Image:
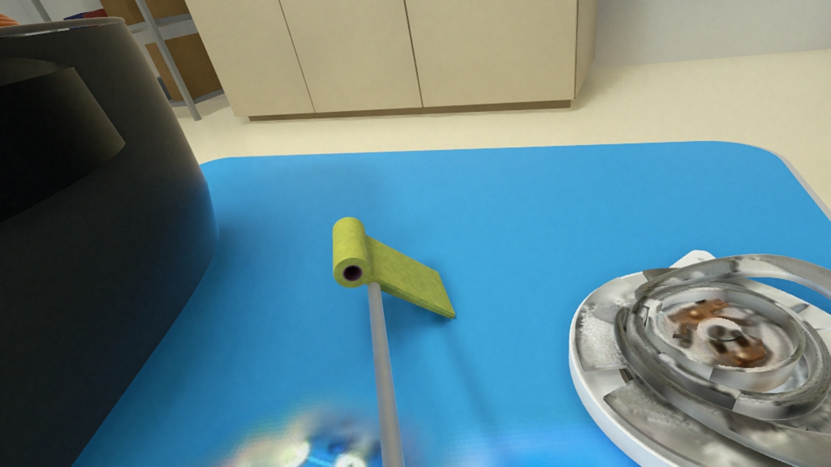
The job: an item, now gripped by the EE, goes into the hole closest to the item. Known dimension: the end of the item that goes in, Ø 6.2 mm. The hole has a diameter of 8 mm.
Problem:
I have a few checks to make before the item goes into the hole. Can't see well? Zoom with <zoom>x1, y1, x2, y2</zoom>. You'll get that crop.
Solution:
<zoom>310, 240, 420, 350</zoom>
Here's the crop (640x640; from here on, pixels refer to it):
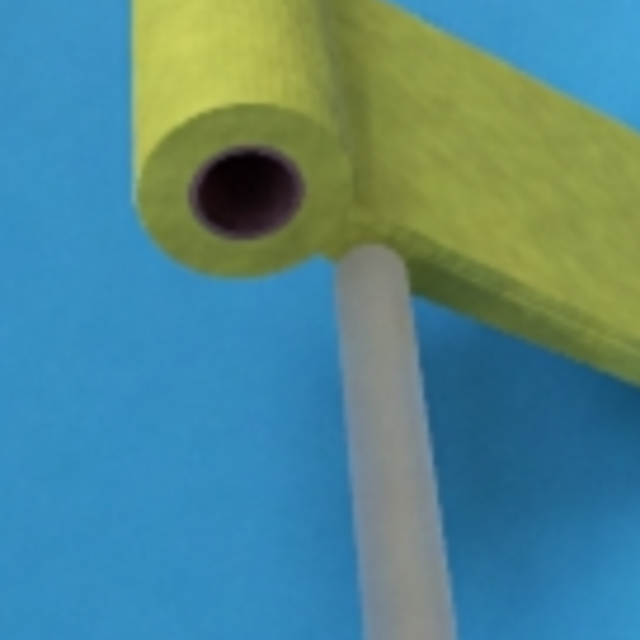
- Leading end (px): (369, 273)
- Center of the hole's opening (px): (246, 193)
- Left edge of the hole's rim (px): (196, 199)
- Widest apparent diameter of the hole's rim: 100 px
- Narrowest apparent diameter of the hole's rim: 81 px
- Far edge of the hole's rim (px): (252, 232)
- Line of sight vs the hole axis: 35.9°
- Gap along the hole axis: 1.4 mm
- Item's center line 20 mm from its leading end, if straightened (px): (395, 436)
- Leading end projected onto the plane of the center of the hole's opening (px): (368, 262)
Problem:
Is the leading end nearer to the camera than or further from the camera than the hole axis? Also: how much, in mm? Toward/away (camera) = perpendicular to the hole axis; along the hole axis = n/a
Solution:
8.8 mm further
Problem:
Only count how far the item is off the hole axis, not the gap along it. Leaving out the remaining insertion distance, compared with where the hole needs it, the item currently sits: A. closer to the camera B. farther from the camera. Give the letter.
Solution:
B
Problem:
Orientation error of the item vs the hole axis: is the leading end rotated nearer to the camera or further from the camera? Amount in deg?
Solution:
5.6° further
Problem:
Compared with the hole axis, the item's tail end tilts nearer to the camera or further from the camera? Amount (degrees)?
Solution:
5.6° nearer
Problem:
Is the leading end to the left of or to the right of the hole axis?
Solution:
Right
